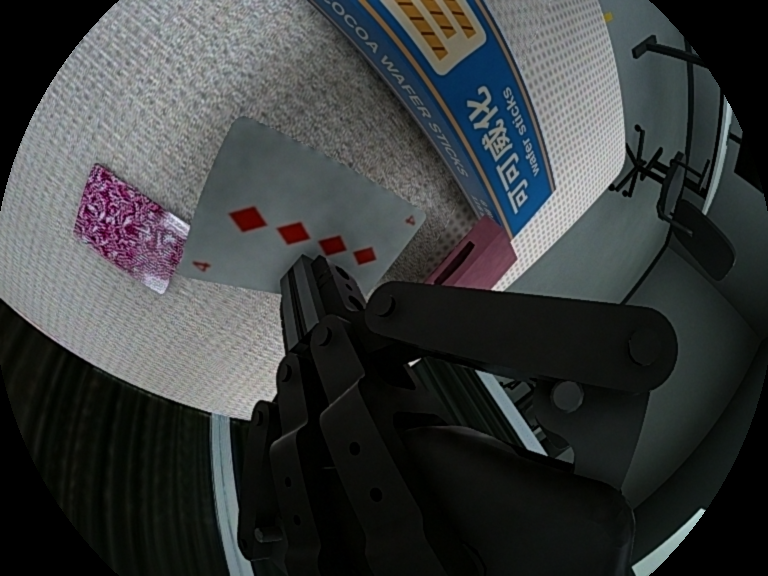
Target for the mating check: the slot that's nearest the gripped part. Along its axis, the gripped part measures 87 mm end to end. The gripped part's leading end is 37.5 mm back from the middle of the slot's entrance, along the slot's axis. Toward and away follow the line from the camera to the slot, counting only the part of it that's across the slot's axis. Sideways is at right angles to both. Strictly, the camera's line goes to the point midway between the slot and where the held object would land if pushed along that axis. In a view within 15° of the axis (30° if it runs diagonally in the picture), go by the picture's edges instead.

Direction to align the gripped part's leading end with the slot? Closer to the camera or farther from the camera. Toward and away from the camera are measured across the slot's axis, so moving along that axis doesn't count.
Closer
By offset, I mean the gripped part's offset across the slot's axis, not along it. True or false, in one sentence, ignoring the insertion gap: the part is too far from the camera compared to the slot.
True, it is too far from the camera.
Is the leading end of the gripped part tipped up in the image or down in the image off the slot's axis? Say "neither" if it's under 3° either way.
Up
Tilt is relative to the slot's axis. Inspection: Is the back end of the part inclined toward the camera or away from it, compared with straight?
The back end is inclined 5.7° away from the camera.
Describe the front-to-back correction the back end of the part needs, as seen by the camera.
Leaning toward the camera
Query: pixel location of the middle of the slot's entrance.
x=437, y=283
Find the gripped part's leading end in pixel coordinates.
x=391, y=263
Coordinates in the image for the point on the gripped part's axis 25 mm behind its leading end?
x=351, y=250
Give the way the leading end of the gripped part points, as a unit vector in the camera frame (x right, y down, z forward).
[0.66, 0.15, 0.73]
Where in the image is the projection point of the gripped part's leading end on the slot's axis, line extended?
x=404, y=267
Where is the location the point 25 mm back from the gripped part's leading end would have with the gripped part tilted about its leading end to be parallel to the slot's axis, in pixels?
x=357, y=247
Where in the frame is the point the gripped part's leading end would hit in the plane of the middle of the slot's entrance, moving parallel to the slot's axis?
x=426, y=279
